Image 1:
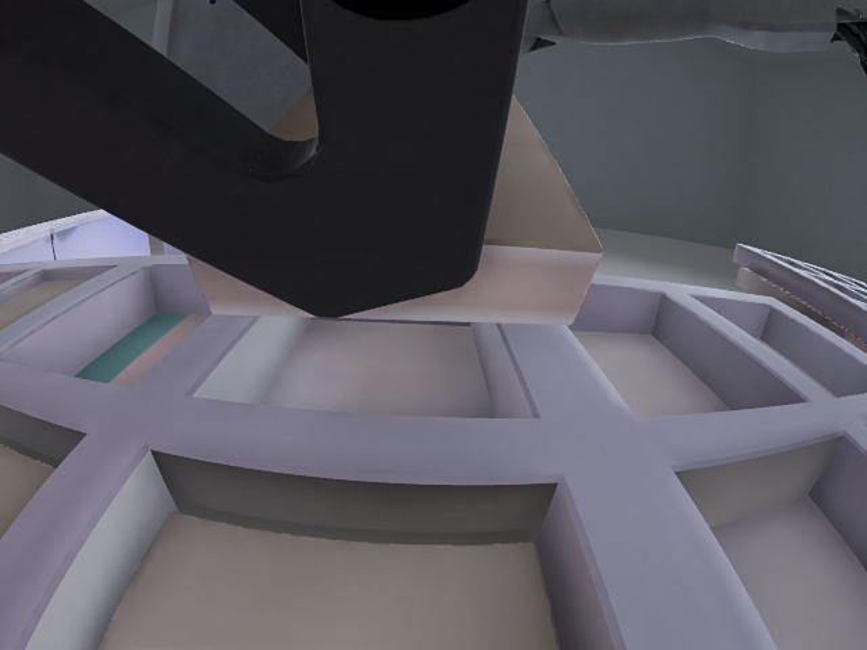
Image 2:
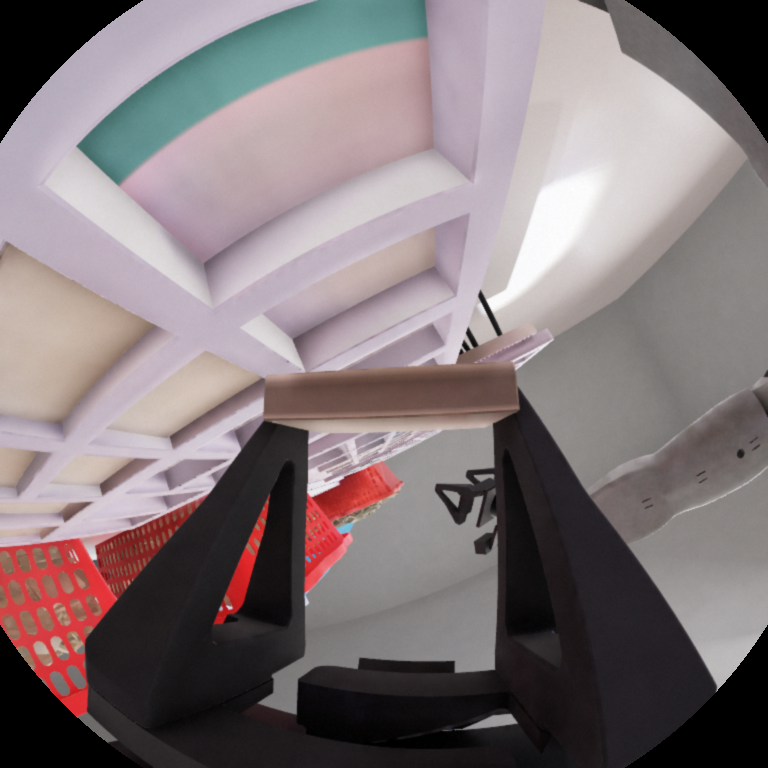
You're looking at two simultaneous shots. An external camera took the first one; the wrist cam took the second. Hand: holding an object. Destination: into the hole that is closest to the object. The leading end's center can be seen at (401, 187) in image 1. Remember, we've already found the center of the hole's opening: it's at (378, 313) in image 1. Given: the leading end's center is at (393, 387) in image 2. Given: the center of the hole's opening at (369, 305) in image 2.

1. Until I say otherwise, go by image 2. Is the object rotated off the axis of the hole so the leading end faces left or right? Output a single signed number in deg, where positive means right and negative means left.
25
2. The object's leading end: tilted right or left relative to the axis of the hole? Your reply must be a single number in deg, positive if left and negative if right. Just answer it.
-25
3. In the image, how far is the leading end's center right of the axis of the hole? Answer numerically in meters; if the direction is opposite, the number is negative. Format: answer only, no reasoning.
-0.0045
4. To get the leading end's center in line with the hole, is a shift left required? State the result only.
No
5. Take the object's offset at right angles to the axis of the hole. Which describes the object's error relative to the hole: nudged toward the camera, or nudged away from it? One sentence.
It's nudged away from the camera.
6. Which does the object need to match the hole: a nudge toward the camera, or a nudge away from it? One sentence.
It needs a nudge toward the camera.
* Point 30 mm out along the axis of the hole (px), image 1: (382, 133)
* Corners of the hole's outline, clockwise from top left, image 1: (307, 267), (476, 273), (538, 417), (187, 395)
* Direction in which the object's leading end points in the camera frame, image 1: [-0.05, 0.66, 0.75]
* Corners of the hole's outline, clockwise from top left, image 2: (237, 328), (467, 212), (455, 295), (305, 373)
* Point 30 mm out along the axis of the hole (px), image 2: (424, 405)
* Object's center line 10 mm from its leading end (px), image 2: (394, 426)
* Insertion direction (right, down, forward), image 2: [-0.44, -0.86, 0.25]
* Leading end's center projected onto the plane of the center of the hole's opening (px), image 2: (358, 318)
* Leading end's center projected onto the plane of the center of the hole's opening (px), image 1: (397, 325)
